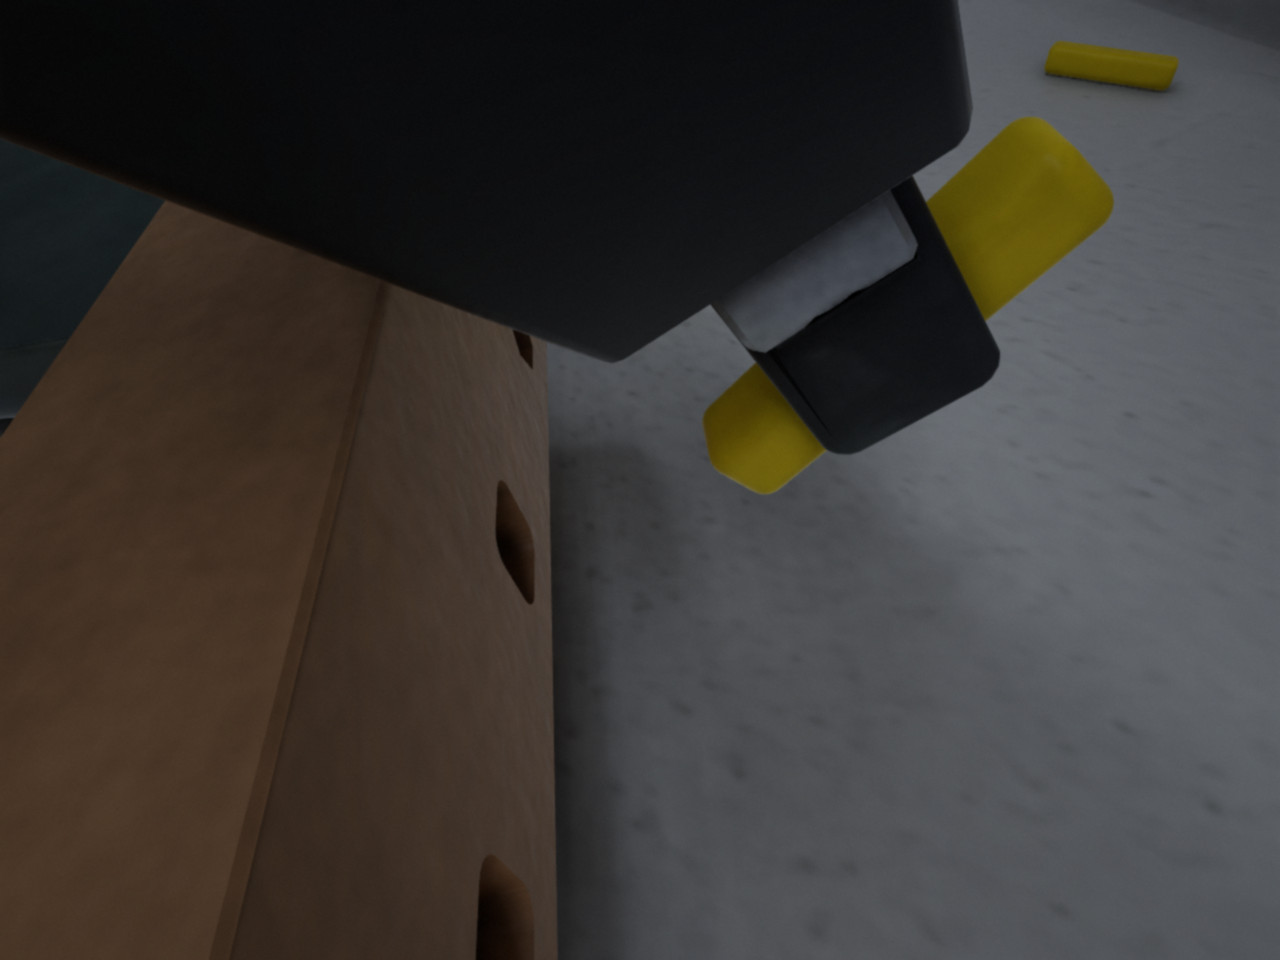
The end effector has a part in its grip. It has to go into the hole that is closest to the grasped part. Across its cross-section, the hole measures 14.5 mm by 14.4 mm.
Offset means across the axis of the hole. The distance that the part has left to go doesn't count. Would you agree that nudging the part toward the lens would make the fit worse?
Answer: No
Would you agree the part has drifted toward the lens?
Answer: No
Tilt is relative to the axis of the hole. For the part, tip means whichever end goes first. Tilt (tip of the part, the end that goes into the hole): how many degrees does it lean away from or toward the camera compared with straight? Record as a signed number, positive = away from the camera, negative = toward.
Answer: 28°
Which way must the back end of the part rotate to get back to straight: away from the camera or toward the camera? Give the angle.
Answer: Away from the camera, 28°
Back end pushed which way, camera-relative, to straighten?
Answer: Away from the camera.
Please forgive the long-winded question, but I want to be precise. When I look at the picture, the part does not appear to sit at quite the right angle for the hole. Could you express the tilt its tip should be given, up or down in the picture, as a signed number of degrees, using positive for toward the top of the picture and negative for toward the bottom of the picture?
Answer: +24°
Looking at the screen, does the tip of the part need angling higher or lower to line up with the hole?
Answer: Higher
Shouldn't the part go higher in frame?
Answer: No
